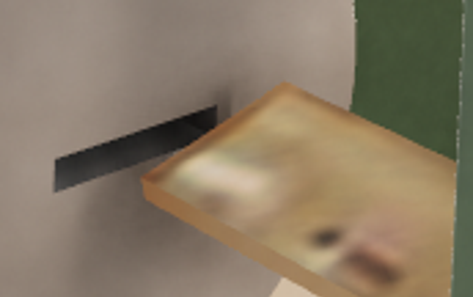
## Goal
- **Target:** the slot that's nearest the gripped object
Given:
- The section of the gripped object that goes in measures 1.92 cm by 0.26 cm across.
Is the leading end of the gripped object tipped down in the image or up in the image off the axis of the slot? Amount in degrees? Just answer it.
Up, 1°

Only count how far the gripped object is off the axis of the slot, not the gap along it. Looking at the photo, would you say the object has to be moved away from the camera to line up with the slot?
No

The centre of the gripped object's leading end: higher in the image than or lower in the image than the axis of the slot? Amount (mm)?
Higher, 3.9 mm

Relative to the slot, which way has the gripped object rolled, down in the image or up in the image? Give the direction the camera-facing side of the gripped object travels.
Down

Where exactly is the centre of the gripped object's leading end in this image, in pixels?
(212, 137)

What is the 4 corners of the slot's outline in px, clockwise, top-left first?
(54, 159), (217, 104), (215, 137), (53, 193)

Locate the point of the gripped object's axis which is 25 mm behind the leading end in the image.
(408, 236)

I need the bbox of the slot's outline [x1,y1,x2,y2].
[53, 104, 217, 193]

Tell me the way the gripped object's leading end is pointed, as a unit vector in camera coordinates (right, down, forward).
[-0.74, -0.35, 0.57]

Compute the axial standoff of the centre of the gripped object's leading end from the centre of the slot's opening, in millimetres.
5.4 mm

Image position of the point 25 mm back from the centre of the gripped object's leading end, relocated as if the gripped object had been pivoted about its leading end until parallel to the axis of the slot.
(413, 234)

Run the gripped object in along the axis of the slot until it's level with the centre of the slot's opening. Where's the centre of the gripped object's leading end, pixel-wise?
(172, 118)
